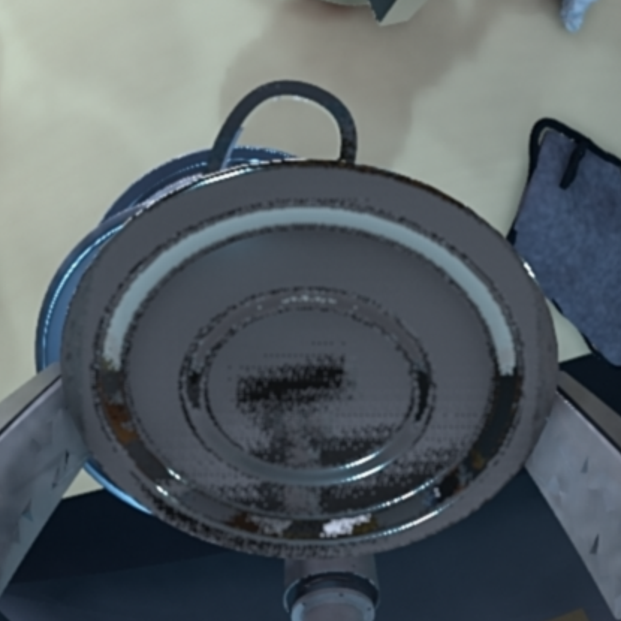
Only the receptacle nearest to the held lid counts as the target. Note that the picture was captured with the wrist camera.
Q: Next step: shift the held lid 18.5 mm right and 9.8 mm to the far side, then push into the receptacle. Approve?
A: Not yet. That move goes the wrong way. Swing the held lid's tail end 2° left and 13° to the near side, pivoting on its leading end. Shift the held lid 18.5 mm left and 9.8 mm to the far side. Then guide it straight in.
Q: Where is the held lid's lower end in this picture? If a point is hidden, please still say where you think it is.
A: (308, 397)
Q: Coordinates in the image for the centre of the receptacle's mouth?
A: (197, 388)
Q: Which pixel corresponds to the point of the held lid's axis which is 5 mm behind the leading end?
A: (307, 418)
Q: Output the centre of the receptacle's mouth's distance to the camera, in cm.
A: 8.5 cm
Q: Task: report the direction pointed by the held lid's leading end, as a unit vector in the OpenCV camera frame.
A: [0.01, -0.65, 0.76]
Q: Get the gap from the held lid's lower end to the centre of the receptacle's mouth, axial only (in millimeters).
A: 12.2
